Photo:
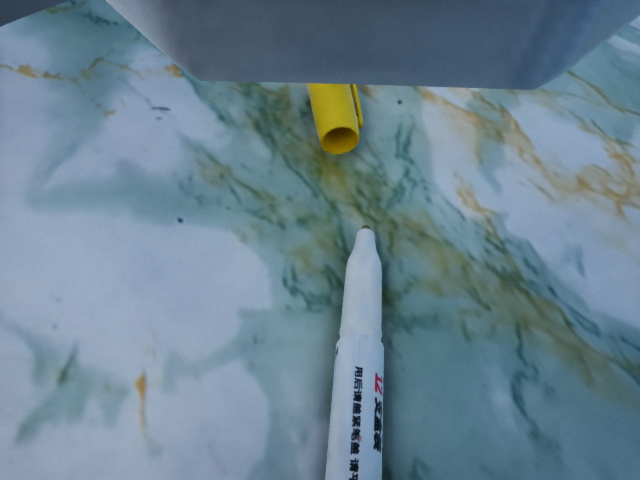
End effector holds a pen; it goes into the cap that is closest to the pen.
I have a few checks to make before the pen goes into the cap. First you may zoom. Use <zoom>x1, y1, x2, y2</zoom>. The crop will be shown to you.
<zoom>230, 80, 530, 380</zoom>
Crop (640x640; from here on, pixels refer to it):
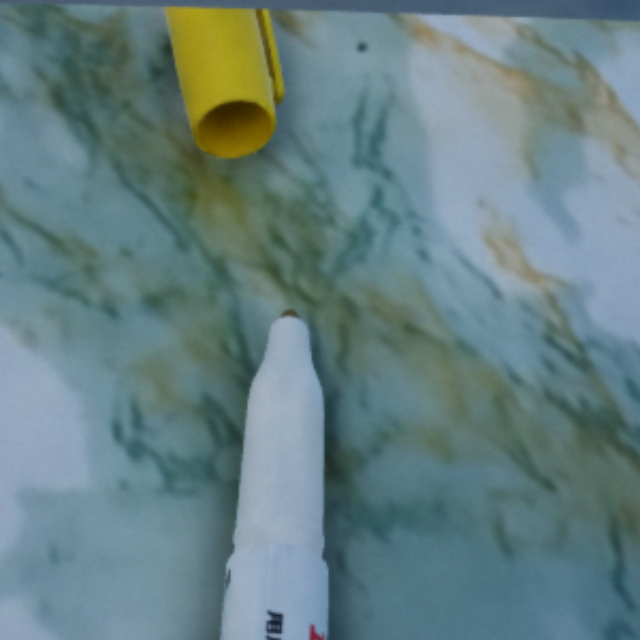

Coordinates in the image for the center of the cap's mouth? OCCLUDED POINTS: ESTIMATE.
[234, 129]

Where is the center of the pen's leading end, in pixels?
[290, 310]

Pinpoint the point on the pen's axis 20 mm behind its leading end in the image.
[282, 458]

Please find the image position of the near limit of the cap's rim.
[228, 102]

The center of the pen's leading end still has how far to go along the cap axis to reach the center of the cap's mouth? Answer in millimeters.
27 mm

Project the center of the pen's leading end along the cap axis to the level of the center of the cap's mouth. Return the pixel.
[252, 140]

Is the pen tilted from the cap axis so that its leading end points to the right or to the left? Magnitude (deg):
11.9° right

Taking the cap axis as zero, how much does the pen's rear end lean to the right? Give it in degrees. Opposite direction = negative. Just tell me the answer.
-11.9

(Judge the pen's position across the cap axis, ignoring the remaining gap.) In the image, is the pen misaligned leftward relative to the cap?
No

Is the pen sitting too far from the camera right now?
Yes

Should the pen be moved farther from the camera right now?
No

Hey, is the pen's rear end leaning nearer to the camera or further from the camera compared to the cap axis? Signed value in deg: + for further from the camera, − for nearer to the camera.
-4.0

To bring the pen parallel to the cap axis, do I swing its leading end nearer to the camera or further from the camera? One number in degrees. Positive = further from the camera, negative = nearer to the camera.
-4.0
